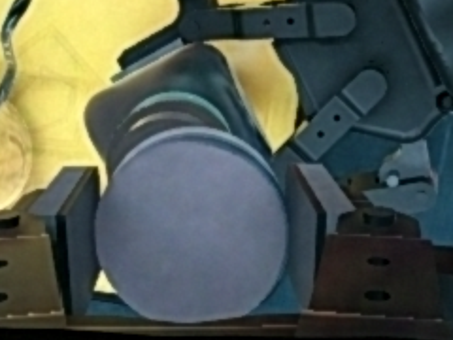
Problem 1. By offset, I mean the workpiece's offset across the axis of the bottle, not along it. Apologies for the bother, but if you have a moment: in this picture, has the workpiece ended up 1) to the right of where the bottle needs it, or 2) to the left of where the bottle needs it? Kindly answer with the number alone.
1
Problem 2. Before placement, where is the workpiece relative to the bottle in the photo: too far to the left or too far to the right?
It's too far to the right.
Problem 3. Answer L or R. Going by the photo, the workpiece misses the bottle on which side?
R
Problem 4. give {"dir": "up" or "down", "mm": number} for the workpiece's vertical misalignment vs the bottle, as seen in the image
{"dir": "down", "mm": 3}
